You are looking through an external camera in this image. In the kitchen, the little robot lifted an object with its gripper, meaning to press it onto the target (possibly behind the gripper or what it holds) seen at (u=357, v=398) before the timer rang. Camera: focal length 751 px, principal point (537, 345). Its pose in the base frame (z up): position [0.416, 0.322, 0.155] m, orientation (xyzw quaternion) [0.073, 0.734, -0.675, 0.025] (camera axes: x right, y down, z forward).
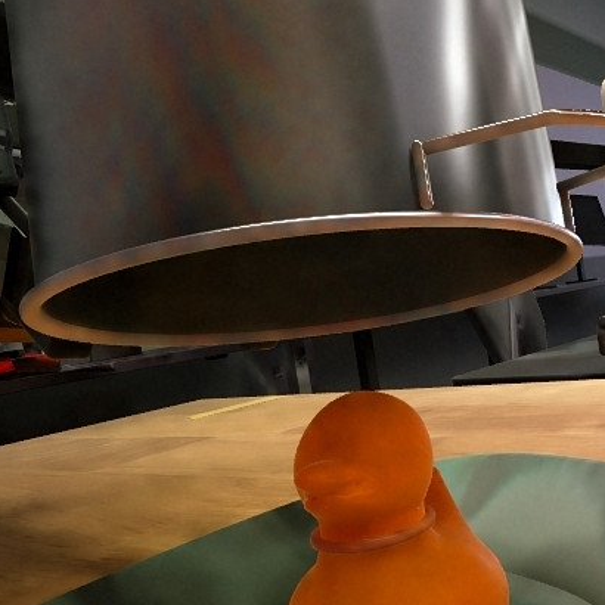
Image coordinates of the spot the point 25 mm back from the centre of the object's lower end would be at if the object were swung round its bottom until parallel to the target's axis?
(308, 165)

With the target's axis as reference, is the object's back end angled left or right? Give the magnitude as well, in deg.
1° right

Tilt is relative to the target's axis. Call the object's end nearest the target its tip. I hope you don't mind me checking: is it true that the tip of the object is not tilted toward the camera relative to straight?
No

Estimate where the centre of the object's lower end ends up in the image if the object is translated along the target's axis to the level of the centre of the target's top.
(344, 393)

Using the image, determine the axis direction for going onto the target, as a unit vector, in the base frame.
[0.00, 0.00, -1.00]

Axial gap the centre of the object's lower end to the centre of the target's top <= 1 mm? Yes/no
No

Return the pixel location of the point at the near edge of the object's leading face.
(316, 230)

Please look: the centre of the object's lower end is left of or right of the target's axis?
Left

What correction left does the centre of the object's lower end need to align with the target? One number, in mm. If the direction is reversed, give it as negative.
-2.1

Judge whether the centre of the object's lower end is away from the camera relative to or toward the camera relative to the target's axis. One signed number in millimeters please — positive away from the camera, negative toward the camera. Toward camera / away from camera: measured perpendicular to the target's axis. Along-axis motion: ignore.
11.6

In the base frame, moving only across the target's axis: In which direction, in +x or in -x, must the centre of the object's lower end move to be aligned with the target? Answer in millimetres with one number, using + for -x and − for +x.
4.2

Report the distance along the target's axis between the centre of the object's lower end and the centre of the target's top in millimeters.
17.6 mm

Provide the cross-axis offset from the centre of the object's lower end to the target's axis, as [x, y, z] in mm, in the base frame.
[-4.2, 11.0, 0.0]

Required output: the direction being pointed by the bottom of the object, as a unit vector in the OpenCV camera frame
[0.17, 0.98, -0.08]

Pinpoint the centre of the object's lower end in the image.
(329, 300)

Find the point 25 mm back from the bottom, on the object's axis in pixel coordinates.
(310, 171)

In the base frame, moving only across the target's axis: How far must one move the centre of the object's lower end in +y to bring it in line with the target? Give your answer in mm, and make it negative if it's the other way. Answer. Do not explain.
11.0

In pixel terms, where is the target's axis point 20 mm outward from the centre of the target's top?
(339, 284)

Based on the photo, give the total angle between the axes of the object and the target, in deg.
10
